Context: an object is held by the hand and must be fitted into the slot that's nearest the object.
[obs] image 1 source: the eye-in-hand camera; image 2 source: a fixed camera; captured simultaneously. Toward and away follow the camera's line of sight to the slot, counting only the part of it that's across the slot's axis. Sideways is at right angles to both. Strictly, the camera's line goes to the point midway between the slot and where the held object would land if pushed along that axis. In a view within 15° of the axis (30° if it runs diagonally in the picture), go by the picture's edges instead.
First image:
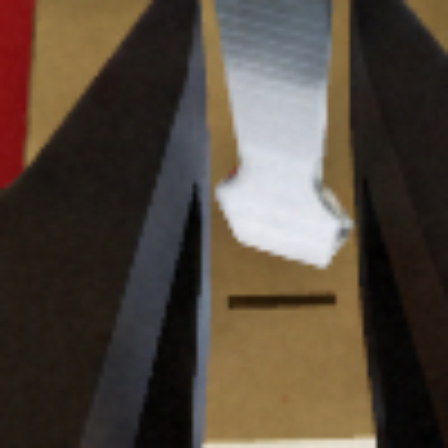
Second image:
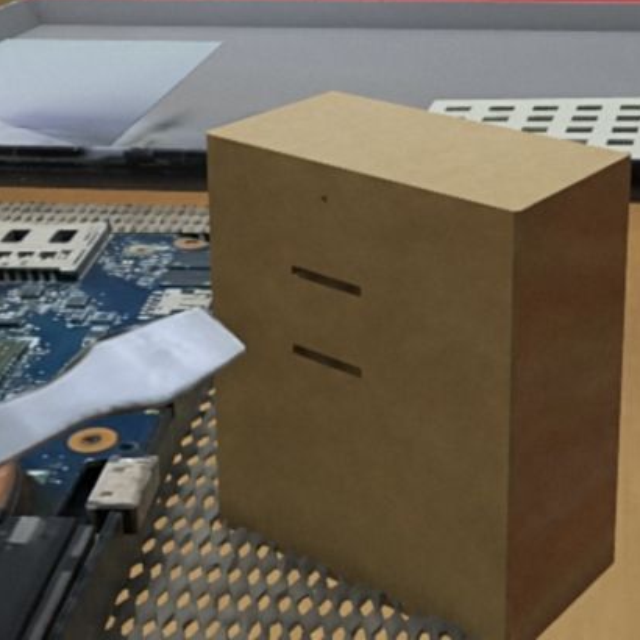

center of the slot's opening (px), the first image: (281, 301)
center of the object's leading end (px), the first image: (283, 253)
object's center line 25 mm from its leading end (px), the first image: (279, 178)
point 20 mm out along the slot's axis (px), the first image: (278, 254)
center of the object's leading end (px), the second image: (226, 326)
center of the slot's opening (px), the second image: (325, 280)
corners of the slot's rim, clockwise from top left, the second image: (291, 264), (361, 287), (361, 297), (291, 274)
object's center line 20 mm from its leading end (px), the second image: (112, 382)
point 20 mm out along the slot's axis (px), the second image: (228, 327)
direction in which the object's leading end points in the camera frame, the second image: [0.61, -0.17, 0.78]
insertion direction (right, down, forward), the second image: [0.61, -0.18, 0.77]
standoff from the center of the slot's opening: 19.8 mm
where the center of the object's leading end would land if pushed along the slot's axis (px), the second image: (322, 280)
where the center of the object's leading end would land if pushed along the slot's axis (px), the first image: (285, 300)

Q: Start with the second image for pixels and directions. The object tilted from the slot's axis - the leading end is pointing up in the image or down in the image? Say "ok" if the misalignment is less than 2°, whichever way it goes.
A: ok

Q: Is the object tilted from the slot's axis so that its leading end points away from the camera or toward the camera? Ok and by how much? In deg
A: 0°

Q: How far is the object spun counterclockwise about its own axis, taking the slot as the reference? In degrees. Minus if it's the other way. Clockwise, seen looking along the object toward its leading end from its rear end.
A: -18

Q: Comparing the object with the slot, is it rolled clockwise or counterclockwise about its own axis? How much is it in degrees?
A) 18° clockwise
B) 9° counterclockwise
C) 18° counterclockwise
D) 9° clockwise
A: A

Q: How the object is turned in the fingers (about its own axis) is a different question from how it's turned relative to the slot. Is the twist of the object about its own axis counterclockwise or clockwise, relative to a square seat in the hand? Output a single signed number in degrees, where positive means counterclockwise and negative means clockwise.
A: -18

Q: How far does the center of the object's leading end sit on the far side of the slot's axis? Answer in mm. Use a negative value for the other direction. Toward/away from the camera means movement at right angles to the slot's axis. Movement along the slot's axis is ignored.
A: 0.5

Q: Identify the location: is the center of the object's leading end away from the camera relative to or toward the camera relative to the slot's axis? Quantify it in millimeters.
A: 0.5 mm away
